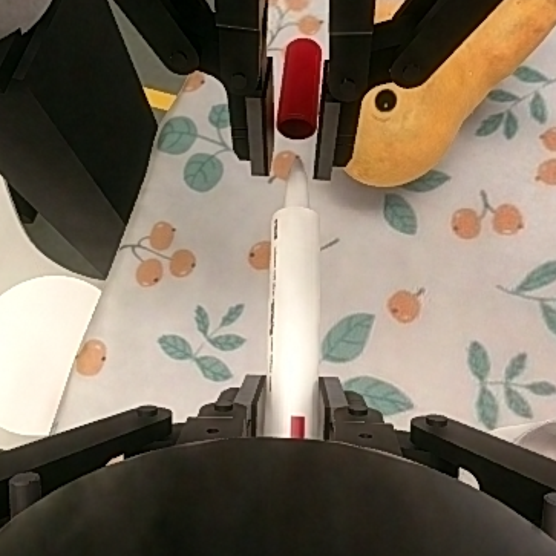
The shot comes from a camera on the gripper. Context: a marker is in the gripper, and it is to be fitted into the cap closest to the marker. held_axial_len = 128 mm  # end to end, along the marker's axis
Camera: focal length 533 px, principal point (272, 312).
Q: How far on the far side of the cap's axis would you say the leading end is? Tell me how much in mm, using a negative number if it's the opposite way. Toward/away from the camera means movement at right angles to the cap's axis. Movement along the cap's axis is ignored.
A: -0.1
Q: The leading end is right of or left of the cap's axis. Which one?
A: right
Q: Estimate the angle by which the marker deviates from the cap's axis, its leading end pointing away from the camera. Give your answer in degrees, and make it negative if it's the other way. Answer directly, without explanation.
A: 5
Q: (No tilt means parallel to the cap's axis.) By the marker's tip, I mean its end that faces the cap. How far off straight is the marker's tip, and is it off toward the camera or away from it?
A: 5°, away from the camera
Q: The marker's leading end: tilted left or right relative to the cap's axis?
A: left
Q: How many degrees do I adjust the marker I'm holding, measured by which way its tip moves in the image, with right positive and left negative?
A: 3°
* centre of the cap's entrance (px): (296, 129)
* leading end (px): (297, 160)
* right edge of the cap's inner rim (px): (313, 131)
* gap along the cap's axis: 13.9 mm
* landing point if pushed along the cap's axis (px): (300, 129)
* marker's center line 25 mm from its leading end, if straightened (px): (291, 219)
